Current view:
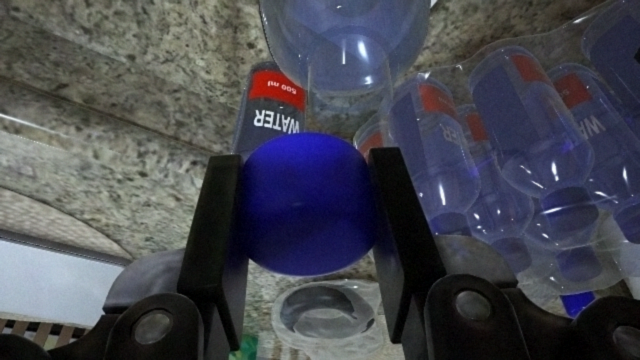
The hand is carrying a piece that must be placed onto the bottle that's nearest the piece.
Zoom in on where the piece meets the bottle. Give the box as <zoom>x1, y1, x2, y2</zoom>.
<zoom>140, 70, 430, 360</zoom>
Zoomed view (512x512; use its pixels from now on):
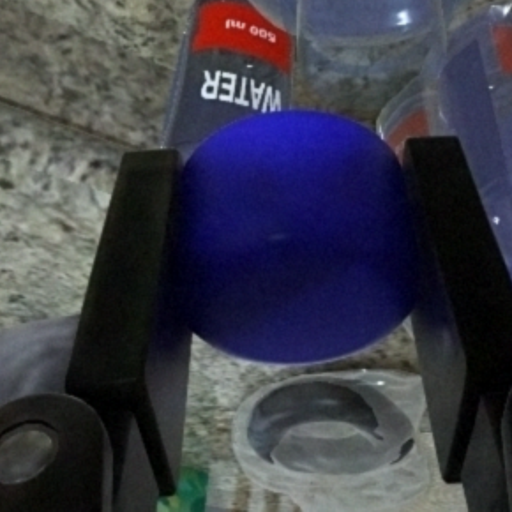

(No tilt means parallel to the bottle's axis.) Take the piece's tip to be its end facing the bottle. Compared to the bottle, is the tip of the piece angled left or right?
Left.

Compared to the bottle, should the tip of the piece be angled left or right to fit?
Right.

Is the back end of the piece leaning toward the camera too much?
Yes

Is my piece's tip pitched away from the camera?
Yes.

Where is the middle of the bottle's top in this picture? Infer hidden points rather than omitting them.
(370, 54)

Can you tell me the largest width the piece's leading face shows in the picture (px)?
224 px

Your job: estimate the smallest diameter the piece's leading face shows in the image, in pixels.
150 px

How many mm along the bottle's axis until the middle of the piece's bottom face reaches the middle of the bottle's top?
30.5 mm

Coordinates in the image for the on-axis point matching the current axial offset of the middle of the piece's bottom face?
(379, 194)

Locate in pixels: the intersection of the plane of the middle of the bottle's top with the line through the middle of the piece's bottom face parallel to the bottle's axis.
(298, 53)
